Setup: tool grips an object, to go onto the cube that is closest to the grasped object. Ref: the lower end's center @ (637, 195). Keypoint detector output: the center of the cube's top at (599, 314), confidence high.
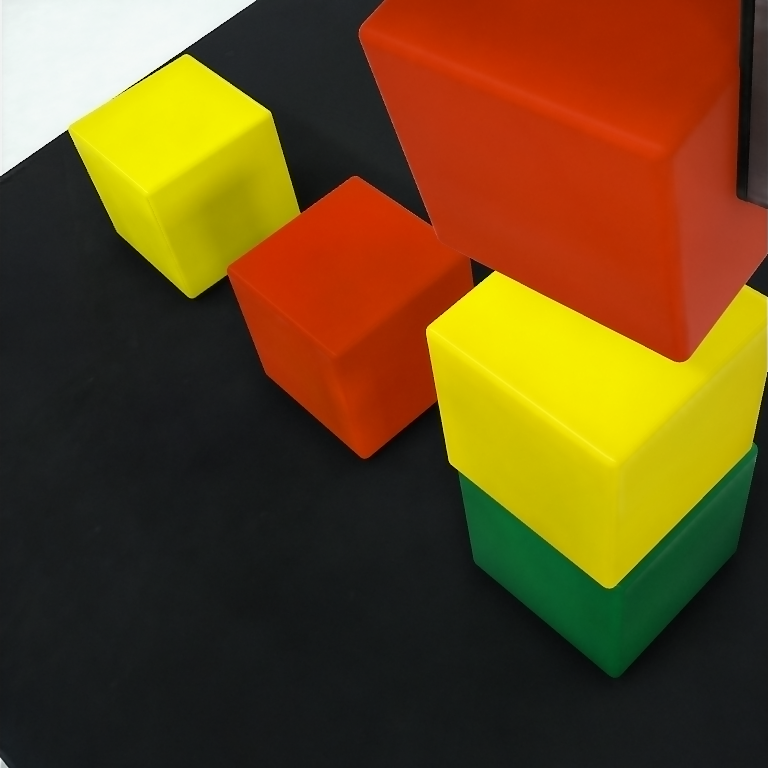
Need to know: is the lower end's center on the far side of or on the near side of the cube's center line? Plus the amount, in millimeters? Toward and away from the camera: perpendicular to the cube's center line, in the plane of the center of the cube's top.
2.6 mm to the near side
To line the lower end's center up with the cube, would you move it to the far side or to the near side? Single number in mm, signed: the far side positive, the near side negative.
2.6
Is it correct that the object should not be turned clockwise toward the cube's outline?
No
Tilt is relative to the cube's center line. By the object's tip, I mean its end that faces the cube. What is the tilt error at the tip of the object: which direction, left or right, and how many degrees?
Right, 6°
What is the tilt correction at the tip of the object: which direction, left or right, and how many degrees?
Left, 6°
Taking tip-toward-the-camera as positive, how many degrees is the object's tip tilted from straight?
-8 degrees
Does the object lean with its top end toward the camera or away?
toward
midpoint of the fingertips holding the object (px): (629, 113)
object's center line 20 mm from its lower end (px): (627, 113)
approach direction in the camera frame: [0.15, 0.60, 0.78]
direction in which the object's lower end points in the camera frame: [0.27, 0.49, 0.83]
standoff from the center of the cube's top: 34.0 mm
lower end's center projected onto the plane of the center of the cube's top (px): (631, 325)
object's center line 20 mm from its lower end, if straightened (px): (641, 99)
